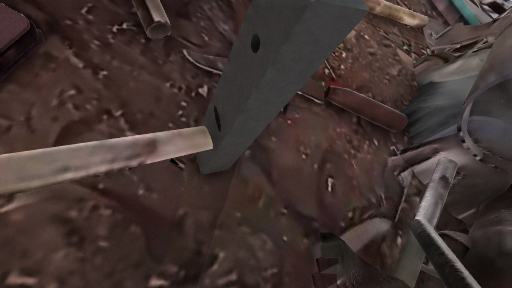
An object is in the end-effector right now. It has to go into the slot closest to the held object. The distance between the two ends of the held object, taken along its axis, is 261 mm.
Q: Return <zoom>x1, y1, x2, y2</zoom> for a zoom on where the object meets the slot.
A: <zoom>110, 70, 260, 220</zoom>
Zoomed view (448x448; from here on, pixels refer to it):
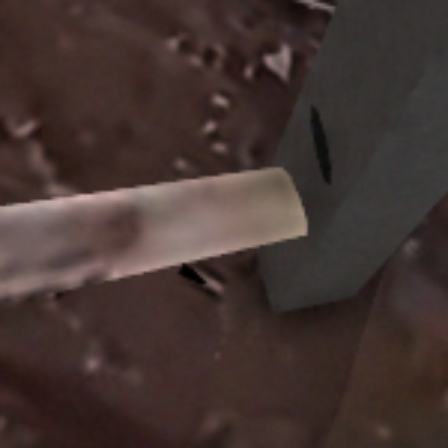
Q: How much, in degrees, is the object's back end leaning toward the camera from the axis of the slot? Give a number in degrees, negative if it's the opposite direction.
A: 17
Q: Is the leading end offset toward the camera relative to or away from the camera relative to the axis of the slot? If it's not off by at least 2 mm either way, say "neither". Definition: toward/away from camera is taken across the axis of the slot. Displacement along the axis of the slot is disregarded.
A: Toward
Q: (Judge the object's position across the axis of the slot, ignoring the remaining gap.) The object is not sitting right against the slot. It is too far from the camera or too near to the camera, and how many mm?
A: Too near to the camera, by 5 mm.
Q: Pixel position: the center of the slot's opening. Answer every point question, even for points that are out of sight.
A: (320, 145)
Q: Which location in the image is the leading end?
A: (293, 200)
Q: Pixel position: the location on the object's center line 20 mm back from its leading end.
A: (195, 218)
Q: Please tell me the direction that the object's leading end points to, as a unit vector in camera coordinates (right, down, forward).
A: [0.68, -0.17, 0.71]
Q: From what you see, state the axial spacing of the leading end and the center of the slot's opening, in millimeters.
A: 9
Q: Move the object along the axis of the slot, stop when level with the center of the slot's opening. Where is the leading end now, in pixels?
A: (337, 194)
